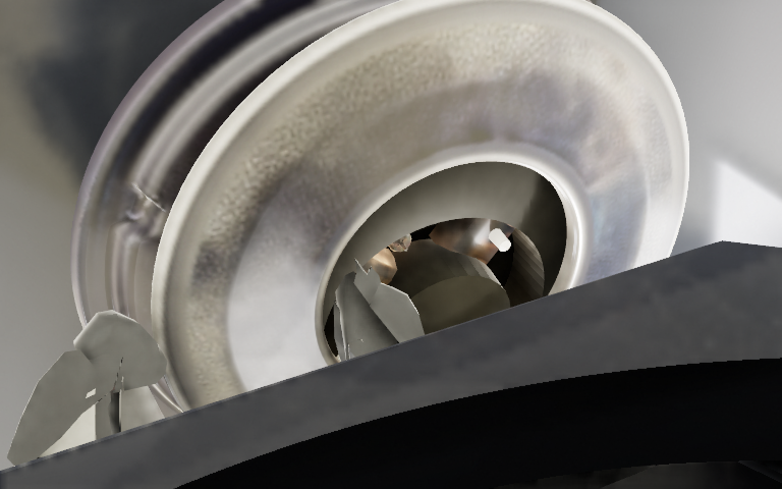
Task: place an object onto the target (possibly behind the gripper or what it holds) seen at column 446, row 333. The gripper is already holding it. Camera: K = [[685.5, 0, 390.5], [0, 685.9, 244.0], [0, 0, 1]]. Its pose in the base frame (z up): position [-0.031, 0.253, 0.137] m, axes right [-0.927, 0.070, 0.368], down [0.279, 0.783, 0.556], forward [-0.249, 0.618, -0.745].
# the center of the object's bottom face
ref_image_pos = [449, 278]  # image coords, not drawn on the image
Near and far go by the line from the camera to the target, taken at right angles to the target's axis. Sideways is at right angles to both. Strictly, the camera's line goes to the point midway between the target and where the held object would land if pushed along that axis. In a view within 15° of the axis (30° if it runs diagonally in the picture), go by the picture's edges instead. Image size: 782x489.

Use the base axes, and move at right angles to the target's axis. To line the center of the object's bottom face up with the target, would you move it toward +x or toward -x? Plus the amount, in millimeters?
3 mm -x

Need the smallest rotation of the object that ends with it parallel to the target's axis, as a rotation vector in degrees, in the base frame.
[-2, 1, 0]

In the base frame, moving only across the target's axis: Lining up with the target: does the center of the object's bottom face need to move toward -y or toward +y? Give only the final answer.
+y

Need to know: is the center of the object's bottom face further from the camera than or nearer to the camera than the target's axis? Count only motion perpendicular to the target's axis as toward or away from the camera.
nearer

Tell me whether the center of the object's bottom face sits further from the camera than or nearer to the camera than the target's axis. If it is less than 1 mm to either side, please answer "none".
nearer

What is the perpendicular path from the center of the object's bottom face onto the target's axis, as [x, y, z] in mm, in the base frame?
[-2.9, 28.2, 0.0]

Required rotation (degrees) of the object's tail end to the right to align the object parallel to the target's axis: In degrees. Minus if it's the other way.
-1

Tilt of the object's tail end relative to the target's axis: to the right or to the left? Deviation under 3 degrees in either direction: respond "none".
none

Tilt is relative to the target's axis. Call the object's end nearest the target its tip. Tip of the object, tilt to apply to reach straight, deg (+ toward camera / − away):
2°

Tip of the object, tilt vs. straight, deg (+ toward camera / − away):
-2°

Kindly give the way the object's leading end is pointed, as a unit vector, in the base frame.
[0.01, 0.04, -1.00]
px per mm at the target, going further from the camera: 2.3
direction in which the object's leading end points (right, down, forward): [-0.38, -0.52, 0.76]
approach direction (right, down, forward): [-0.37, -0.56, 0.75]
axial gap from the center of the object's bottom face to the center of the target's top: 9 mm
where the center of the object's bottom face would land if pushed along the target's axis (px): [434, 258]
